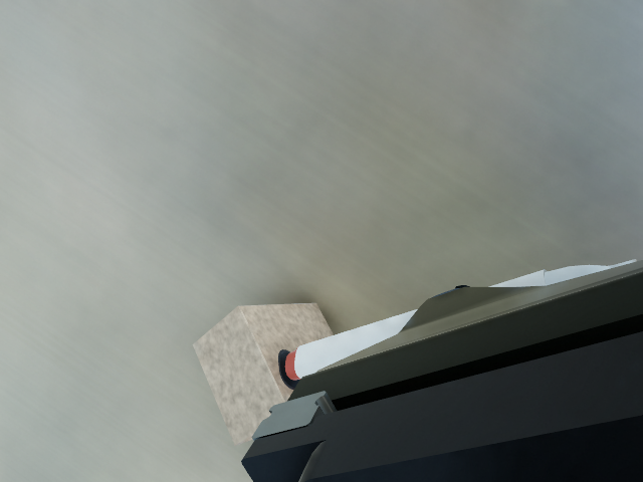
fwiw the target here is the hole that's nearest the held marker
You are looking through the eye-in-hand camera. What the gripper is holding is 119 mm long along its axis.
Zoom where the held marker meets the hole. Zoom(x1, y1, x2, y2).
zoom(220, 270, 380, 430)
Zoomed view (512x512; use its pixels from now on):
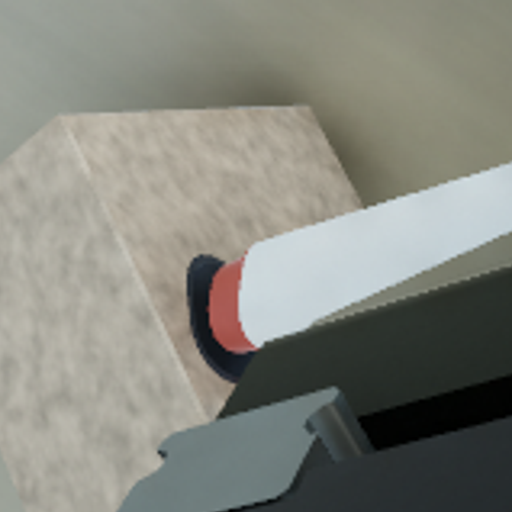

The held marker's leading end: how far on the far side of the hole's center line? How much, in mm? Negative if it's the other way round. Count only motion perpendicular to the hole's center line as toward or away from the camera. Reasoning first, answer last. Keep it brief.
Leading end at (233, 311), hole at (234, 323)
Gap along the axis ≈ 5.1 mm
Pushed straight in, it lands at (203, 333)
Its miss has a component of 31.5 px nearer to the camera
Scale that way ≈ 5.05 px/mm
Offset = 31.5 / 5.05 = 6.2 mm
Answer: -6.2

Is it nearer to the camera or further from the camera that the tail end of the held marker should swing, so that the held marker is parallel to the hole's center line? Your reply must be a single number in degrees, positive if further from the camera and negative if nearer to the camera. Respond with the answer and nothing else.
+9
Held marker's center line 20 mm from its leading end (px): (370, 272)
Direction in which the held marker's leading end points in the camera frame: [-0.76, 0.34, 0.55]
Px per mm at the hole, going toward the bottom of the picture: 8.6
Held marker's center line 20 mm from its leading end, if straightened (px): (358, 220)
